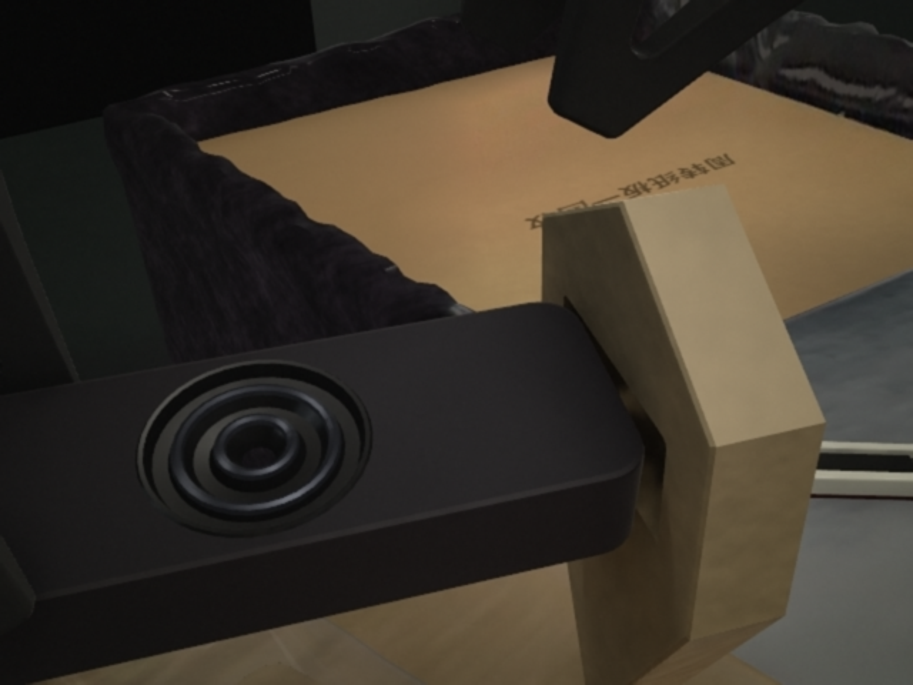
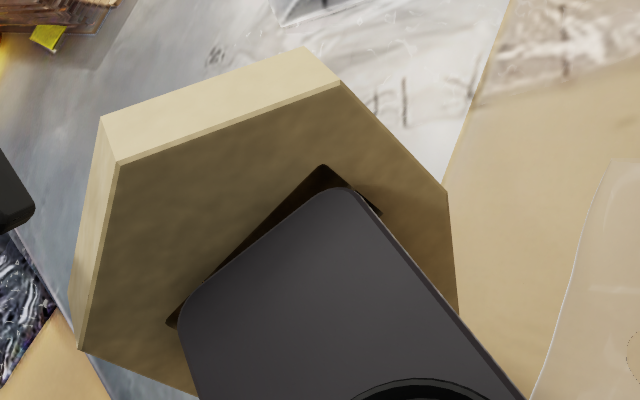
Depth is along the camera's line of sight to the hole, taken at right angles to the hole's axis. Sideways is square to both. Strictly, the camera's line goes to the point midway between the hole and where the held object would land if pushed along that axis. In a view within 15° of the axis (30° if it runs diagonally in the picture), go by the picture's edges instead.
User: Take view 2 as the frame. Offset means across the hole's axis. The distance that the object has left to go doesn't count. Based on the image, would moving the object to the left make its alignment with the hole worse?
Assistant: No
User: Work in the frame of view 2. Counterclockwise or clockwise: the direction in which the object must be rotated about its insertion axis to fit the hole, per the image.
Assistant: counterclockwise
